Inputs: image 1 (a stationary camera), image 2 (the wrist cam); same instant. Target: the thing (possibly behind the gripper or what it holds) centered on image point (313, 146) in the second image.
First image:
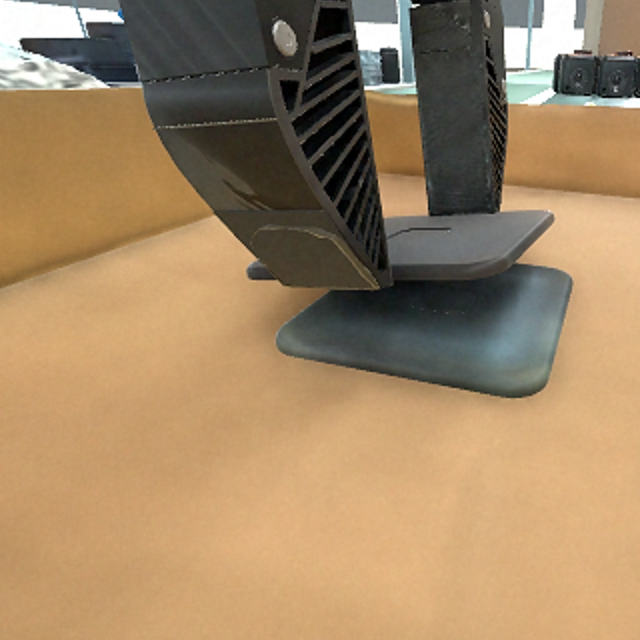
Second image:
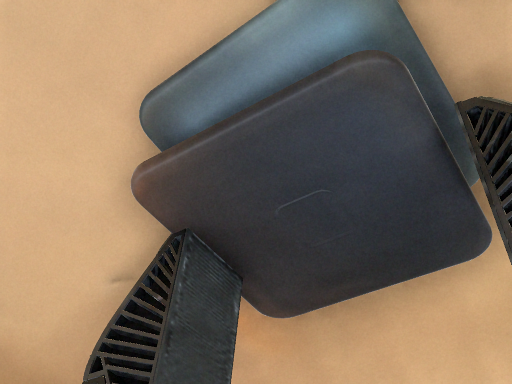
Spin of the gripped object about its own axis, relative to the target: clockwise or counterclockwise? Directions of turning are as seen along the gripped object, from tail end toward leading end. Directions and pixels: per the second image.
clockwise
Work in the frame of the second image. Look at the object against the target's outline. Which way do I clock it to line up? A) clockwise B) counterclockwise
B
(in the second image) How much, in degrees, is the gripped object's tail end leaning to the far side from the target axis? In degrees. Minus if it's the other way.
11
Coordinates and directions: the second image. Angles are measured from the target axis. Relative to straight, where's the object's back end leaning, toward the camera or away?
It's leaning away from the camera.
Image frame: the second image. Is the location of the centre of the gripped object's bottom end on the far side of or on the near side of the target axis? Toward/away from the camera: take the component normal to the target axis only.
far side
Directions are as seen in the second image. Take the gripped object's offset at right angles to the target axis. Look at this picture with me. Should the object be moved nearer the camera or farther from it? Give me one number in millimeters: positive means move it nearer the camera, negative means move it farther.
+12 mm
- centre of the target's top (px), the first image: (444, 297)
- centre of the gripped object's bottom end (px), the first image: (419, 243)
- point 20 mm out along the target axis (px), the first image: (443, 236)
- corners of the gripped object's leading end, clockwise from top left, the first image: (230, 280), (379, 224), (559, 216), (496, 280)
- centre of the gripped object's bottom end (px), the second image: (315, 211)
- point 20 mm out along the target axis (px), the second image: (316, 184)
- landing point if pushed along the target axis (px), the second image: (313, 182)
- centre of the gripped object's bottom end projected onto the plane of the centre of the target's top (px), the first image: (421, 285)
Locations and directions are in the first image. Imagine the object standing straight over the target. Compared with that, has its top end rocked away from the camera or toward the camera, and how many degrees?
Away from the camera, 9 degrees.
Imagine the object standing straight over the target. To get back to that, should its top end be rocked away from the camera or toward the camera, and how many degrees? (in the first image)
Toward the camera, 9 degrees.
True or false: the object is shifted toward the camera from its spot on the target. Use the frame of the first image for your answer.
False
